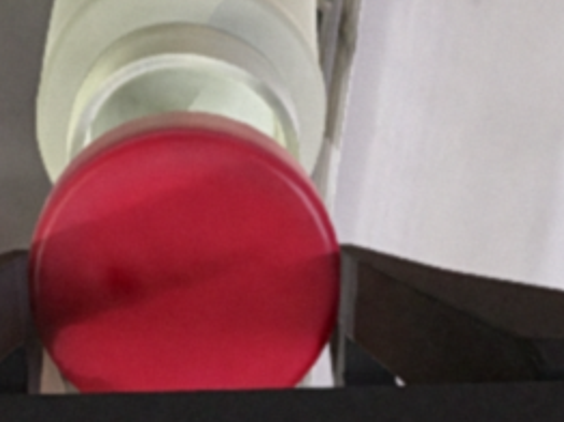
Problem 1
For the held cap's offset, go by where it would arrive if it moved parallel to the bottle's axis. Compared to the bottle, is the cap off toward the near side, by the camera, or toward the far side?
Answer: Toward the far side, 6.5 mm.
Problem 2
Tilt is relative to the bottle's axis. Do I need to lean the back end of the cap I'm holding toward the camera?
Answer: No.
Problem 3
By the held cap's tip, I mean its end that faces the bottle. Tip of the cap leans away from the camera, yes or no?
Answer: Yes
